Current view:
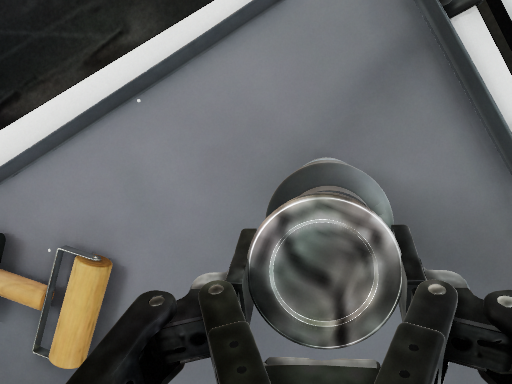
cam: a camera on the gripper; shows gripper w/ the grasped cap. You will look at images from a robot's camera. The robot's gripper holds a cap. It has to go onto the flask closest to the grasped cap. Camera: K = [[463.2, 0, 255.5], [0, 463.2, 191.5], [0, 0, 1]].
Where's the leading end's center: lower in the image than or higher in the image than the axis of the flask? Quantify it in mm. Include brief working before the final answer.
Leading end at (323, 260), flask at (329, 242)
Gap along the axis ≈ 28.1 mm
Pushed straight on, it lands at (323, 246)
Its miss has a component of 4.8 px down in the image
Scale that way ≈ 2.13 px/mm
Offset = 4.8 / 2.13 = 2.3 mm
=> 2.3 mm lower

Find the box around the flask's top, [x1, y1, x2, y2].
[277, 190, 382, 293]

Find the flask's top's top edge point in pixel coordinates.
(329, 189)

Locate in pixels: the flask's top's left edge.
(276, 240)

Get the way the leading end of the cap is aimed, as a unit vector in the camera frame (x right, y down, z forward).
[0.15, -0.04, 0.99]

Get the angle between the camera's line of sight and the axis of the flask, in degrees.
11

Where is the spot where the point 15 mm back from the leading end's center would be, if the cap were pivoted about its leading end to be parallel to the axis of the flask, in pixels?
(323, 270)

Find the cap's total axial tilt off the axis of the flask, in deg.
3
